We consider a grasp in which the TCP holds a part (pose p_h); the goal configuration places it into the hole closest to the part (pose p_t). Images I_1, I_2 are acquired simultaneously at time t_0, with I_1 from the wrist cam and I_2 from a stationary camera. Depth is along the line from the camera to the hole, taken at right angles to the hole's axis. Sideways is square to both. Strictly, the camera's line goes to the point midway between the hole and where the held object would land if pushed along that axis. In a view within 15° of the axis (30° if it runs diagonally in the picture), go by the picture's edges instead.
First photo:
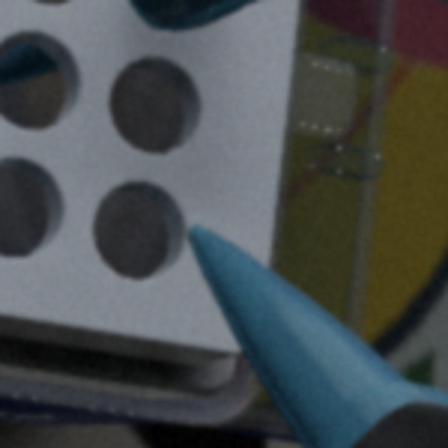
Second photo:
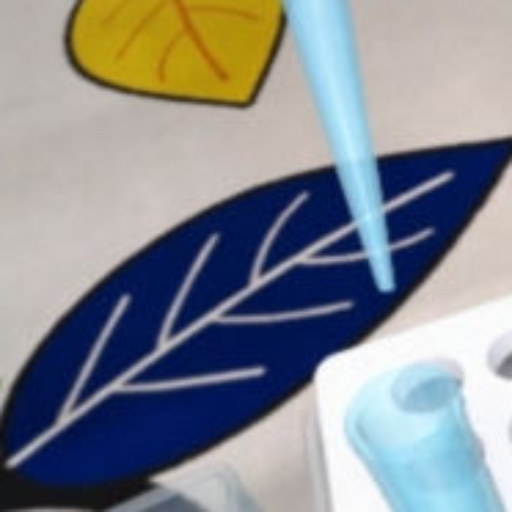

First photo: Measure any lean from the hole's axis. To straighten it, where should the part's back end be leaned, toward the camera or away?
It should be leaned away from the camera.
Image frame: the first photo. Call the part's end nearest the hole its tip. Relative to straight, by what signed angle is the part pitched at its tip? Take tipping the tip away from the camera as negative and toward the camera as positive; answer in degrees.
-15°
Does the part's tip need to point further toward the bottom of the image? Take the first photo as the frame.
Yes
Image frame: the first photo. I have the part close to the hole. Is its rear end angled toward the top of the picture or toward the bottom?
Bottom
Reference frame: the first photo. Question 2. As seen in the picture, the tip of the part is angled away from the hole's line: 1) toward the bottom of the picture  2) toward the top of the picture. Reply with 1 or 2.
2
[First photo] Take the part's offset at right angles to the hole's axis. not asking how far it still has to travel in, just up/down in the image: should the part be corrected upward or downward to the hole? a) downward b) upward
b
